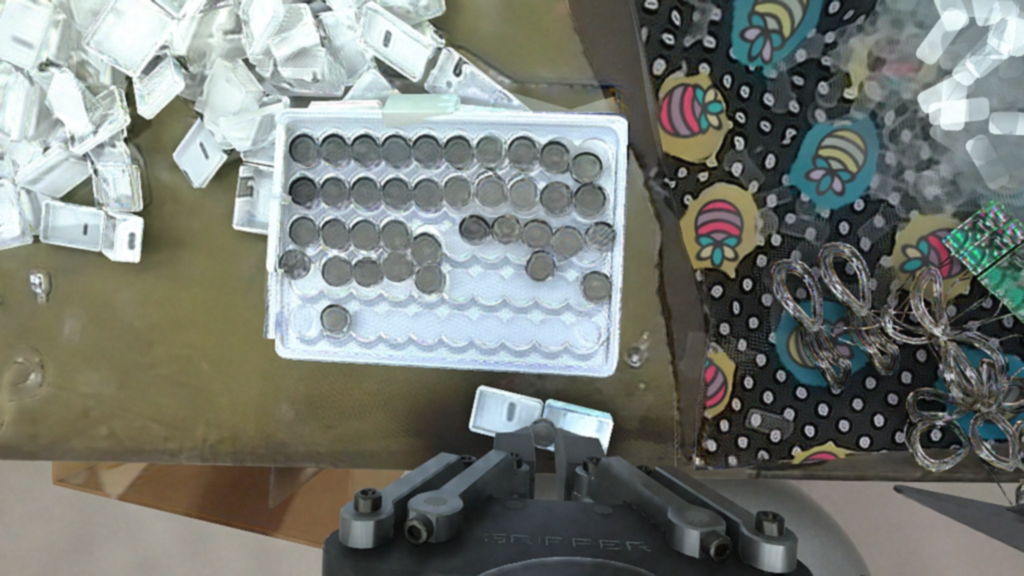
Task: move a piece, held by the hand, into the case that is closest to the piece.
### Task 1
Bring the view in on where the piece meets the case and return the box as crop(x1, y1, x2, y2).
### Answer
crop(420, 320, 640, 540)
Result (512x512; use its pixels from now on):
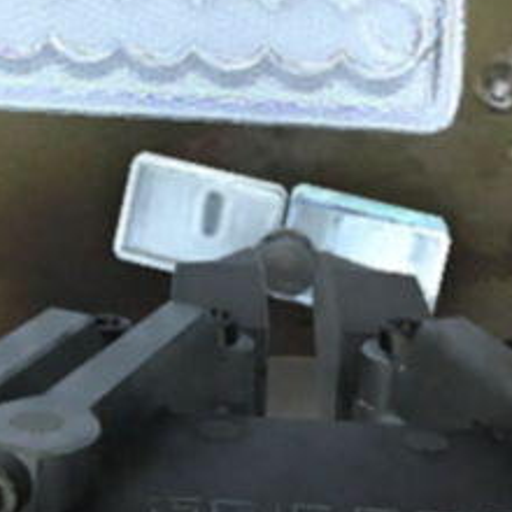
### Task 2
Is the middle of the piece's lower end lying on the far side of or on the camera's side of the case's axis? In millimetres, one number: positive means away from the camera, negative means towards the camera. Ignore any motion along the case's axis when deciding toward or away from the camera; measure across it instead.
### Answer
-0.9
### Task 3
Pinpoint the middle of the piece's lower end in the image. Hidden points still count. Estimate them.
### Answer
(285, 258)
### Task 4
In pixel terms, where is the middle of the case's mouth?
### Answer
(359, 264)
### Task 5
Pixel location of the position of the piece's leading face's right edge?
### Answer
(319, 261)
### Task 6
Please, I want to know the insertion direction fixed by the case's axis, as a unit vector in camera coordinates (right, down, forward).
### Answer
[0.10, -0.07, 0.99]
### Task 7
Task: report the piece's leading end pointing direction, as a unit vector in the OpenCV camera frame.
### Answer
[0.02, -0.08, 1.00]
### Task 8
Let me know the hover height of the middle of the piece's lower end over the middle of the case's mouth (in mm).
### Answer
3.5 mm
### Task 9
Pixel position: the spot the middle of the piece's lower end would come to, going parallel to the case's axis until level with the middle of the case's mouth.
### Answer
(286, 252)
